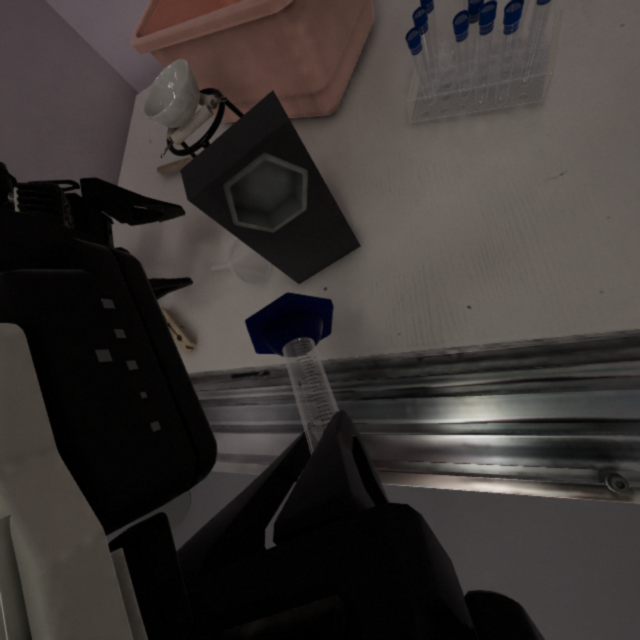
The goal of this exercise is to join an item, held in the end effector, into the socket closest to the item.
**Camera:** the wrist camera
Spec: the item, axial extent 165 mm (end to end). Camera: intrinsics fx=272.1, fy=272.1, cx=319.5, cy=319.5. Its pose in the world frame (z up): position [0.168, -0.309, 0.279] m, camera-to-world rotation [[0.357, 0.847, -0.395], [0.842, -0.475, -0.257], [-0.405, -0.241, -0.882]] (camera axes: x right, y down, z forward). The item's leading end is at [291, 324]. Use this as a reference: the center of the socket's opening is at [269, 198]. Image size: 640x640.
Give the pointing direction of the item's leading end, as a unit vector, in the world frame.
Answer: [-0.98, -0.04, -0.18]
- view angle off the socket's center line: 41.0°
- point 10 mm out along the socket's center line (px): [273, 207]
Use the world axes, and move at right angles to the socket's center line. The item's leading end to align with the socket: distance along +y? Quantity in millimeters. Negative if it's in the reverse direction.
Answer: 16.5
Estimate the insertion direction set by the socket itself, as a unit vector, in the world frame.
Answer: [-1.00, 0.00, 0.00]
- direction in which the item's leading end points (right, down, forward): [-0.31, -0.77, 0.56]
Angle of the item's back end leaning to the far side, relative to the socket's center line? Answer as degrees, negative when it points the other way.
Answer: -10.7
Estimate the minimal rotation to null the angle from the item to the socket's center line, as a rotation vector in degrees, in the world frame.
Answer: [0, 11, -2]
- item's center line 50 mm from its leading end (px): [315, 399]
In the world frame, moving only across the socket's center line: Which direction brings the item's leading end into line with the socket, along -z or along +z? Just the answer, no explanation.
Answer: -z
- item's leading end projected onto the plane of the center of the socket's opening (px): [247, 205]
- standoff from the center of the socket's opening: 109.3 mm
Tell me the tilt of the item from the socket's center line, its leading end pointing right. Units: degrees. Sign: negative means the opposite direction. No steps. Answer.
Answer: 1.5
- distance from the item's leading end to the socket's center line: 18.1 mm
